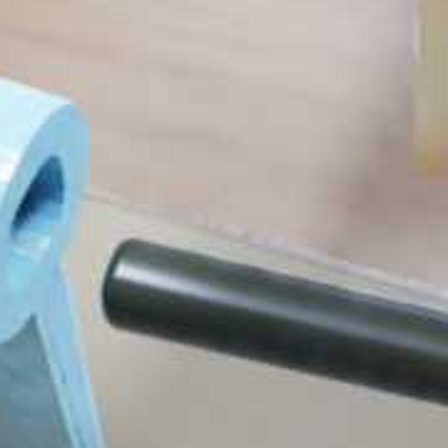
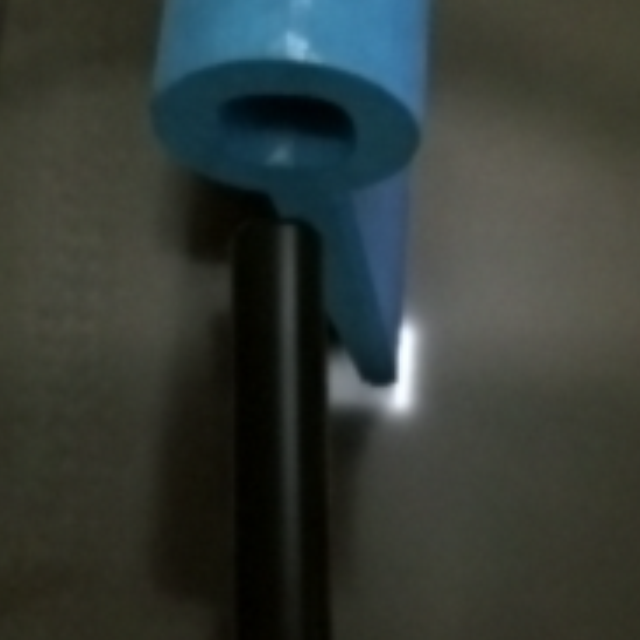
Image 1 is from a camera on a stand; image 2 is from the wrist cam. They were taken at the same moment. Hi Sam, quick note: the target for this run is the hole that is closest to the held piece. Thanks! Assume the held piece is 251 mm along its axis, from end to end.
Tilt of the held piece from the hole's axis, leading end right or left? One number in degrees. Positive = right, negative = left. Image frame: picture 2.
-6
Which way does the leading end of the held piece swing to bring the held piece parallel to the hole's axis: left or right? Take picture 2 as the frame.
right
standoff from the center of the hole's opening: 7.1 mm
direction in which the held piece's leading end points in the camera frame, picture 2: [-0.01, -0.98, 0.18]
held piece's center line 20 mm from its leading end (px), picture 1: (322, 329)
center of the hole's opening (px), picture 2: (285, 132)
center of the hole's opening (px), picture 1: (35, 223)
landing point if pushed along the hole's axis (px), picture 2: (284, 158)
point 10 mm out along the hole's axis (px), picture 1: (137, 257)
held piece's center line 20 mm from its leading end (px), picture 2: (281, 455)
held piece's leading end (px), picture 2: (277, 231)
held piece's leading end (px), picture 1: (109, 279)
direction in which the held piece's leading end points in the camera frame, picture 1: [-0.97, -0.22, 0.14]
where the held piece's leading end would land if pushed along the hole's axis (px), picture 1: (37, 255)
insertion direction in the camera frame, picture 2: [0.09, -0.98, 0.18]
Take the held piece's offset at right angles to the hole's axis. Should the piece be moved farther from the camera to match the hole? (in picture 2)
No
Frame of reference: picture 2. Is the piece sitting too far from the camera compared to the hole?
Yes
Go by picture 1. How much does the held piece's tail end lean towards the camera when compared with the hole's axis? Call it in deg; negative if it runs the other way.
-3
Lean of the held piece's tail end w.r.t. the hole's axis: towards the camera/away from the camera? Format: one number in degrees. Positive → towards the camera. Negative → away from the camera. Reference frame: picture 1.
-3
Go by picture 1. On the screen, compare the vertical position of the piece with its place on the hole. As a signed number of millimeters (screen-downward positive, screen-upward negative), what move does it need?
-2.7 mm
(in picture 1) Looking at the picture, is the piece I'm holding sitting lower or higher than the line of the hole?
lower
